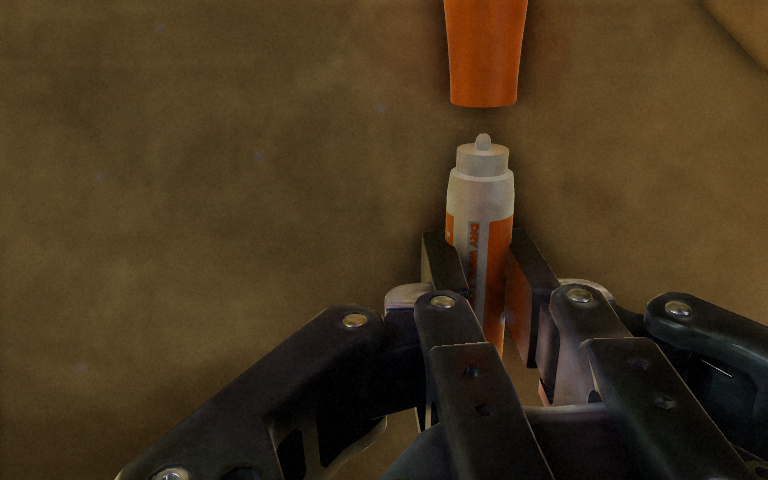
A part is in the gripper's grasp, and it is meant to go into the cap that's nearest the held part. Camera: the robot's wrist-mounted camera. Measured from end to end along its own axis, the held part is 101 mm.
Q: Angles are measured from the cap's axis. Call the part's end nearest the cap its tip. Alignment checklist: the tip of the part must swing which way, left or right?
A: left

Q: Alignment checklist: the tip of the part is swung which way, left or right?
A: right

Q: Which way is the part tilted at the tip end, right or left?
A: Right
